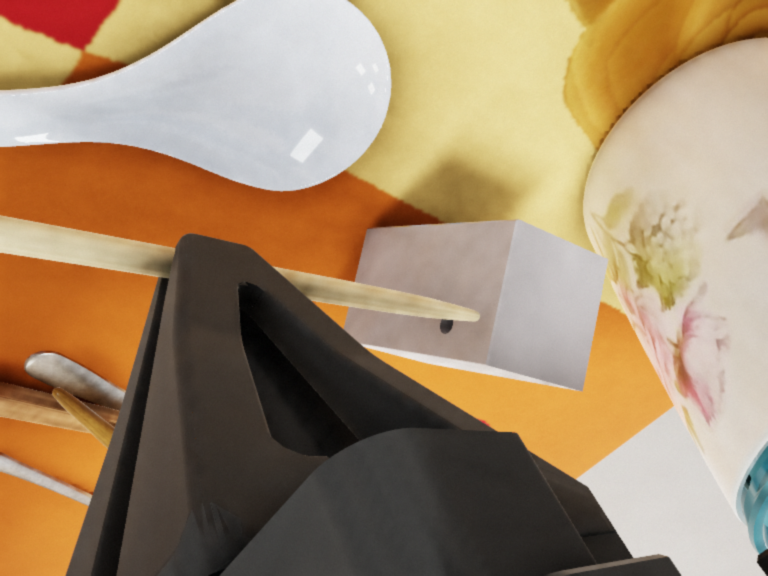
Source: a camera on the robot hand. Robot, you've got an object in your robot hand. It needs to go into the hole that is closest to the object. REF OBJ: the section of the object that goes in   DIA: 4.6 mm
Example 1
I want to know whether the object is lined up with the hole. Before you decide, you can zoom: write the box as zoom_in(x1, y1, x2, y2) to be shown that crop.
zoom_in(370, 180, 580, 390)
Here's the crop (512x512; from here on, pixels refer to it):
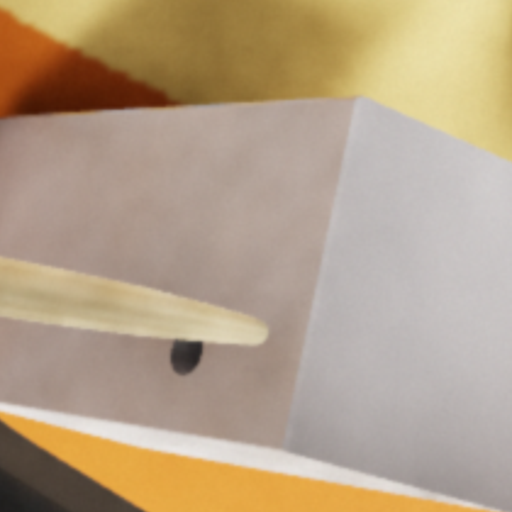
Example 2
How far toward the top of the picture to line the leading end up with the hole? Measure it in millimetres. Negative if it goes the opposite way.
-4.4
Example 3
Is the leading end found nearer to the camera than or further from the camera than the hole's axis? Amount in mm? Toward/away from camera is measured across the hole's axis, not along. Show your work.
Leading end at (261, 332), hole at (186, 352)
Gap along the axis ≈ 2.9 mm
Pushed straight in, it lands at (280, 339)
Its miss has a component of 86.1 px nearer to the camera
Scale that way ≈ 6.18 px/mm
Offset = 86.1 / 6.18 = 13.9 mm
So: 13.9 mm nearer
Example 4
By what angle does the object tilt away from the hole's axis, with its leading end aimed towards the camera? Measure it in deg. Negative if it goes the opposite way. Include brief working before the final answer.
If it were straight, the object would be seen about 48° from end-on
It's seen about 39° from end-on
Its back end leans 48 - 39 = 9° nearer to the camera, so its leading end points further from the camera
So: -9
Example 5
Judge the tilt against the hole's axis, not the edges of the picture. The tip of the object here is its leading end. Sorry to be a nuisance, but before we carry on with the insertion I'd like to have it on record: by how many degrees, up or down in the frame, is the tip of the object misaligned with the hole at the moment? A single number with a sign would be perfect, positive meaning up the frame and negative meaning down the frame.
+5°
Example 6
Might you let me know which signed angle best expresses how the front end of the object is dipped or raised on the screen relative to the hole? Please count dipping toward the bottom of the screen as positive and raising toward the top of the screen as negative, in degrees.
-5°
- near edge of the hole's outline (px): (201, 357)
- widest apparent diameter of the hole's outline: 47 px
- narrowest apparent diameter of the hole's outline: 30 px
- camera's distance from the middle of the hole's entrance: 20.5 cm
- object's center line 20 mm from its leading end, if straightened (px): (115, 285)
